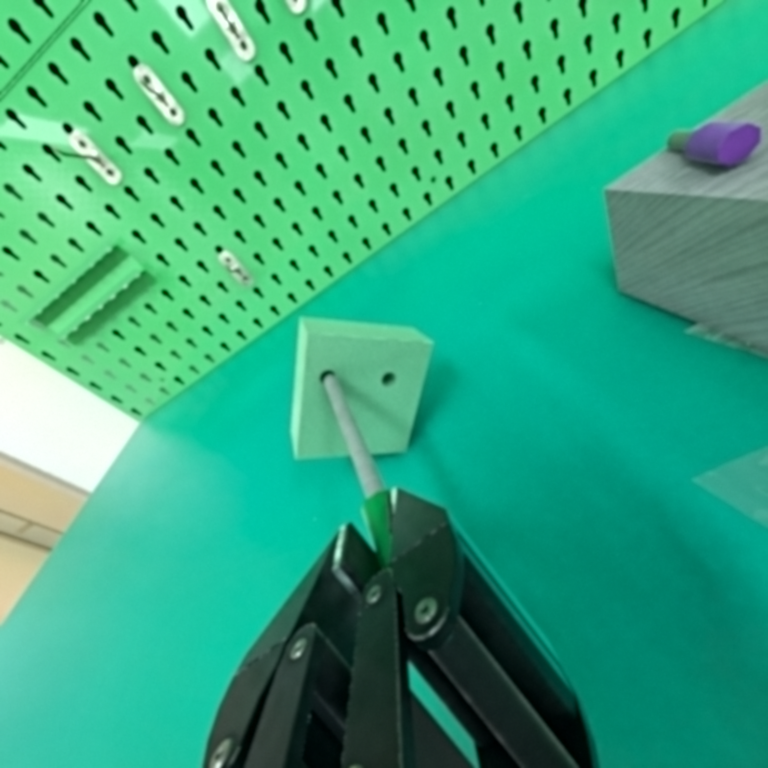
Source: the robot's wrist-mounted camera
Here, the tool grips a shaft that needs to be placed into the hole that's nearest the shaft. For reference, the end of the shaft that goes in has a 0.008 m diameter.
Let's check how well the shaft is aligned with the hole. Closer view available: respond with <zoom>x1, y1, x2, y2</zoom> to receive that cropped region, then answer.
<zoom>270, 340, 370, 440</zoom>
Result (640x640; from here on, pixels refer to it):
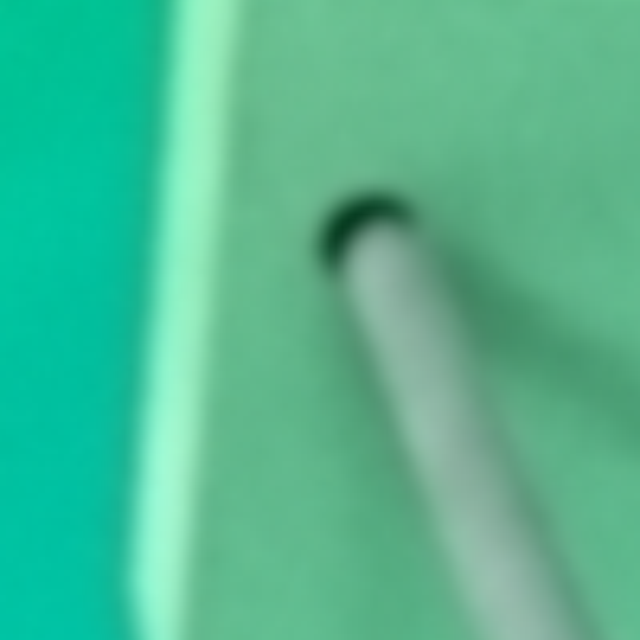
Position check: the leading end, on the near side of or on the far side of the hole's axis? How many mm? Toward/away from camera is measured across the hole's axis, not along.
2 mm to the near side
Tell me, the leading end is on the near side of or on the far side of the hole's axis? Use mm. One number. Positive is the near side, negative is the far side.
2
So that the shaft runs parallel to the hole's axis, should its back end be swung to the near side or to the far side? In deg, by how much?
6° to the near side
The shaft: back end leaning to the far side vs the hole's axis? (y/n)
yes
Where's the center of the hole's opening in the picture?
[371, 242]
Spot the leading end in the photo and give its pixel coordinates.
[381, 245]
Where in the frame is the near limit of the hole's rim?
[350, 197]
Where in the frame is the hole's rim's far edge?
[391, 286]
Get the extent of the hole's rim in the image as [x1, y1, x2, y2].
[315, 191, 425, 292]
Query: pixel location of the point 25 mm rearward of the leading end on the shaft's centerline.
[442, 393]
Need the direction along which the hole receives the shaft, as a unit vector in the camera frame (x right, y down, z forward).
[-0.33, -0.43, 0.84]
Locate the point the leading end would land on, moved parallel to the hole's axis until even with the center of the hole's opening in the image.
[372, 225]
